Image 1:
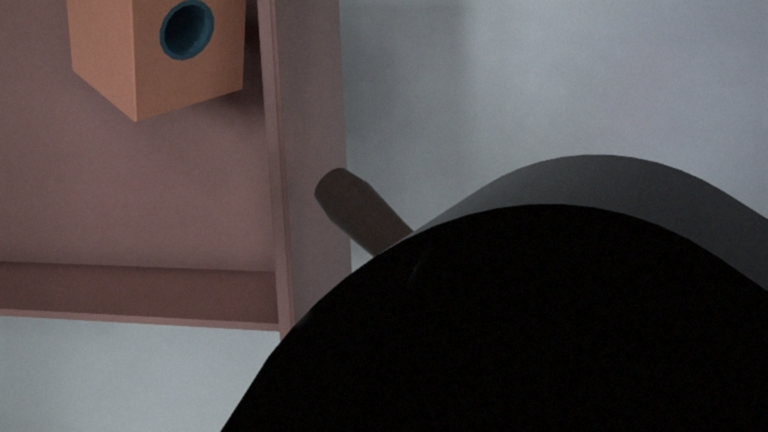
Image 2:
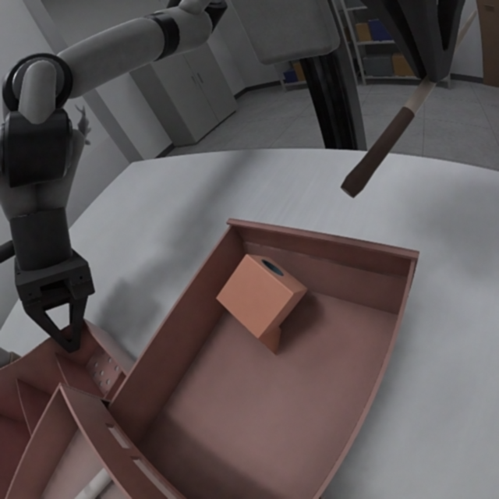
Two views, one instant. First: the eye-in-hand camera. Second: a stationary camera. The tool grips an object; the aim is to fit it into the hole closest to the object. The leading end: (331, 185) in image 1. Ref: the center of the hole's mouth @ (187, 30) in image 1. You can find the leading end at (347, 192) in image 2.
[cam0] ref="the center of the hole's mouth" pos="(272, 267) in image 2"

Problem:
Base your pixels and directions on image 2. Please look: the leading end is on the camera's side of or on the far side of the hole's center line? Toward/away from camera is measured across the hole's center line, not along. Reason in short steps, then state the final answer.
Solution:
Image 2: leading end at (347, 192), hole at (272, 267)
Image 1: leading end at (331, 185), hole at (187, 30)
Let g be the gap along the axis, d the offset away from image 2's camera, and s the offset to the right in image 2
s ≈ 7.2 mm
In image 2 it looks 40.4 mm out along the axis: 0.98 g + 0.21 d - 0.01 s = 40.4
In image 1 it looks 7.1 mm across the axis (down is positive): -0.83 d + 0.56 s = 7.1
Solving: g = 42.1 mm, d = -3.7 mm
So: Camera's side
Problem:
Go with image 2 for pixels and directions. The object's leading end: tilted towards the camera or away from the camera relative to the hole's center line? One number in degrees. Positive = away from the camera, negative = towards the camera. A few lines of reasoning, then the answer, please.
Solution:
Leading end at (347, 192)
50 mm back along its center line: (412, 105)
If it were straight, that would be at (402, 103)
The difference has a component of 4.3 px towards the camera
At about 1.24 px/mm, that's 4.3 / 1.24 = 3.5 mm
Its back end leans asin(3.5 / 50) = 4° that way, so its leading end points away from the camera
So: 4
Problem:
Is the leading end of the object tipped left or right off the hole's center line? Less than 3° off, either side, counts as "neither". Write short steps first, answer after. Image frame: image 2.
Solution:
Leading end at (347, 192)
50 mm back along its center line: (412, 105)
If it were straight, that would be at (402, 103)
The difference has a component of 9.4 px right
At about 2.36 px/mm, that's 9.4 / 2.36 = 4.0 mm
Its back end leans asin(4.0 / 50) = 5° that way, so its leading end points left
So: Left
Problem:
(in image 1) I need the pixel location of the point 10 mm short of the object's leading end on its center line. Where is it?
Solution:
(372, 223)
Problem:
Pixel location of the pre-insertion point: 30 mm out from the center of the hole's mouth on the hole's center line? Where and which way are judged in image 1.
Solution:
(294, 104)
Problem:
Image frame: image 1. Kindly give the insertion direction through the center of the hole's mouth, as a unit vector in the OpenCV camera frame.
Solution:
[-0.69, -0.50, 0.53]
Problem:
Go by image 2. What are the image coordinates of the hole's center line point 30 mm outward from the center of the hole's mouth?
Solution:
(314, 207)
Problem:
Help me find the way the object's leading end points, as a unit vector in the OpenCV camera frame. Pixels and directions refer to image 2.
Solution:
[-0.60, 0.75, 0.28]
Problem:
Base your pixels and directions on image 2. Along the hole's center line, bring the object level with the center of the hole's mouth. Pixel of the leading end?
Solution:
(285, 279)
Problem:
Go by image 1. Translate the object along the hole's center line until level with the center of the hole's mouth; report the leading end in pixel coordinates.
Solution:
(179, 72)
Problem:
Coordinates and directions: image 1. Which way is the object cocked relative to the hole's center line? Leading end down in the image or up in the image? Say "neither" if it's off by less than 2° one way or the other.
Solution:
Up
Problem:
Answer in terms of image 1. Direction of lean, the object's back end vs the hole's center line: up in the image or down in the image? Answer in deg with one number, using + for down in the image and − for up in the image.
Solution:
6
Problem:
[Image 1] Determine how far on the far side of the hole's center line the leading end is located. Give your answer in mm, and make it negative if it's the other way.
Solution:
4.1
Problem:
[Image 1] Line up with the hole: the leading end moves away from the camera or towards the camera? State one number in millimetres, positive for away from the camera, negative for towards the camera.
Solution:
-4.1
